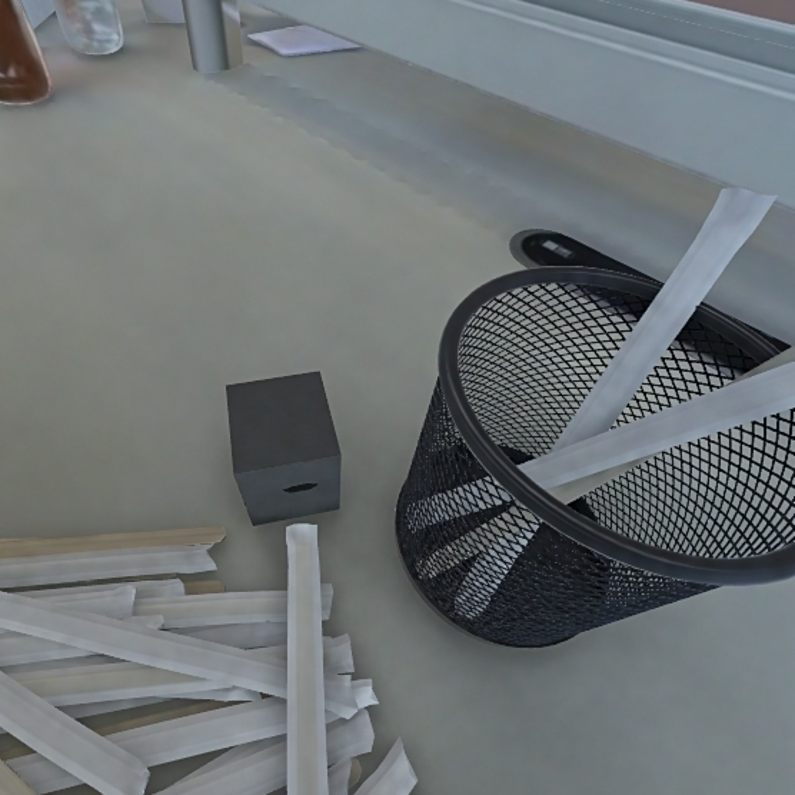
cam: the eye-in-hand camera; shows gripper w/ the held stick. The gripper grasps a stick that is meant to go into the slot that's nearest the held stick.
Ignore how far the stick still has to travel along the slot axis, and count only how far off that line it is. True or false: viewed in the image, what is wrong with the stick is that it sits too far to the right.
False

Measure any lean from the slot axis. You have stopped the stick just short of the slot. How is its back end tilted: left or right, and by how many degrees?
Left, 8.5°

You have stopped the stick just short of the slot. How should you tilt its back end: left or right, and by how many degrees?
Right, 8.5°
